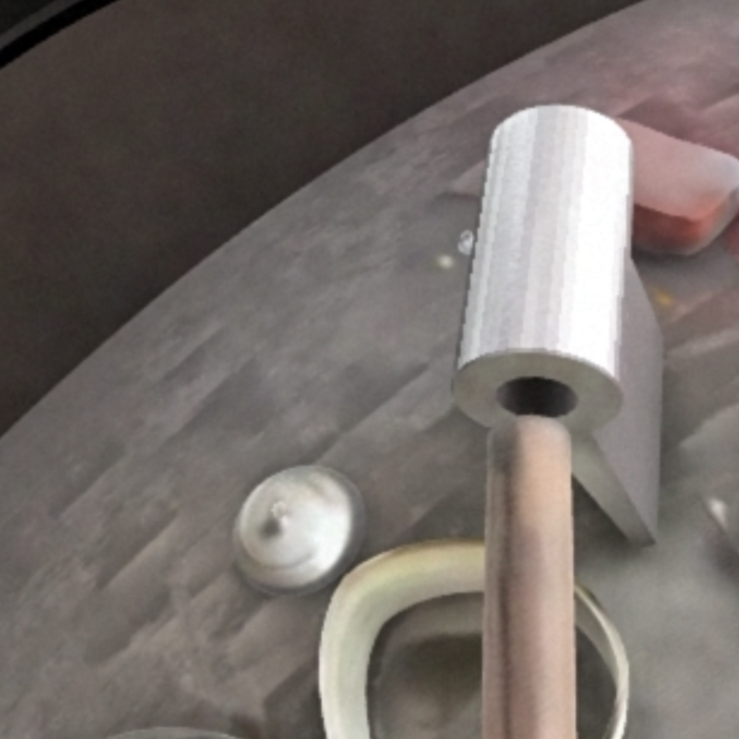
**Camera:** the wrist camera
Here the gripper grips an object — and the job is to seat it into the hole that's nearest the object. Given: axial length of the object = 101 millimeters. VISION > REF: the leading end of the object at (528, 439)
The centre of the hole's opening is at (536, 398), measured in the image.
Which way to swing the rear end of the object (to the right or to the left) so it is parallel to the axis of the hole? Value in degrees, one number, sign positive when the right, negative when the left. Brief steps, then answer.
Leading end at (528, 439)
30 mm back along its center line: (528, 641)
If it were straight, that would be at (509, 650)
The difference has a component of 17.8 px to the right
At about 8.15 px/mm, that's 17.8 / 8.15 = 2.2 mm
Its rear end leans asin(2.2 / 30) = 4° that way, so its leading end points to the left
Answer: -4

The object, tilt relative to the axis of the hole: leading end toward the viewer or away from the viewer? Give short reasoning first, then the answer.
If it were straight, the object would be seen about 62° from end-on
It's seen about 54° from end-on
Its rear end leans 62 - 54 = 8° toward the viewer, so its leading end points away from the viewer
Answer: away

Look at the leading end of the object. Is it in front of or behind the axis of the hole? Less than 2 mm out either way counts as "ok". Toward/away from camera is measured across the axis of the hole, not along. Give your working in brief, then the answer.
Leading end at (528, 439), hole at (536, 398)
Gap along the axis ≈ 10.0 mm
Pushed straight in, it lands at (534, 377)
Its miss has a component of 20.4 px toward the viewer
Scale that way ≈ 3.57 px/mm
Offset = 20.4 / 3.57 = 5.7 mm
Answer: in front

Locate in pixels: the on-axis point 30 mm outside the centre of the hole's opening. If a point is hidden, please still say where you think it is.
(519, 590)
